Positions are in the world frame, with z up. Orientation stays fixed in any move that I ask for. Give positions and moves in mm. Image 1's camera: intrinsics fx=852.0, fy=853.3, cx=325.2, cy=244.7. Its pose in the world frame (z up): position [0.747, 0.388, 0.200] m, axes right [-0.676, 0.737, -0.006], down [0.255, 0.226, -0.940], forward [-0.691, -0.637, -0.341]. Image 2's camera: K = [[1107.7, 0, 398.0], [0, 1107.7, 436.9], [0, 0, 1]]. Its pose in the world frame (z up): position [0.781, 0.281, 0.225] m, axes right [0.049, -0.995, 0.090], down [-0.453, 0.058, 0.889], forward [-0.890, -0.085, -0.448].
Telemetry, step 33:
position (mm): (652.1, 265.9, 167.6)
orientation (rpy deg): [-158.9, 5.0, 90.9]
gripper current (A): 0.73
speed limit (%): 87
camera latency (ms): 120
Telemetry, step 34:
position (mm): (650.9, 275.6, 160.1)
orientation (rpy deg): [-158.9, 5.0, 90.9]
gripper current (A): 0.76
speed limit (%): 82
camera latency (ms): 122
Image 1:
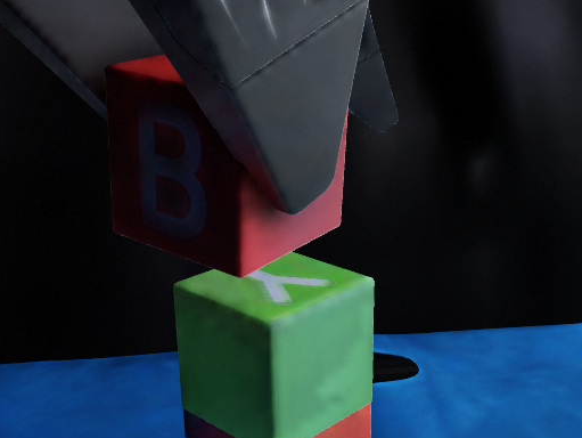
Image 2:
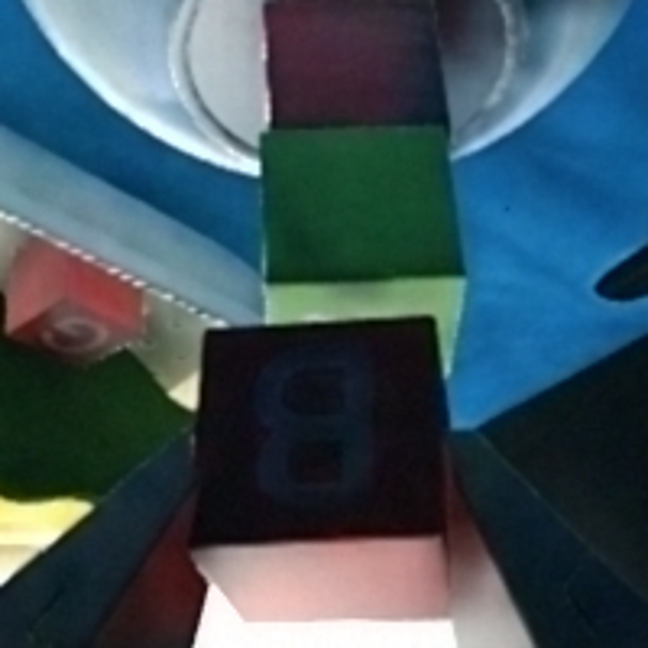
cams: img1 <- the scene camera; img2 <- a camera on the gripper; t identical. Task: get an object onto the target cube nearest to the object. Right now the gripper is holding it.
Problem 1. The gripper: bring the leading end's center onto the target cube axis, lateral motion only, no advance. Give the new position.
(635.2, 270.4, 160.1)

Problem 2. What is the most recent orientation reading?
[-158.9, 5.0, 90.9]
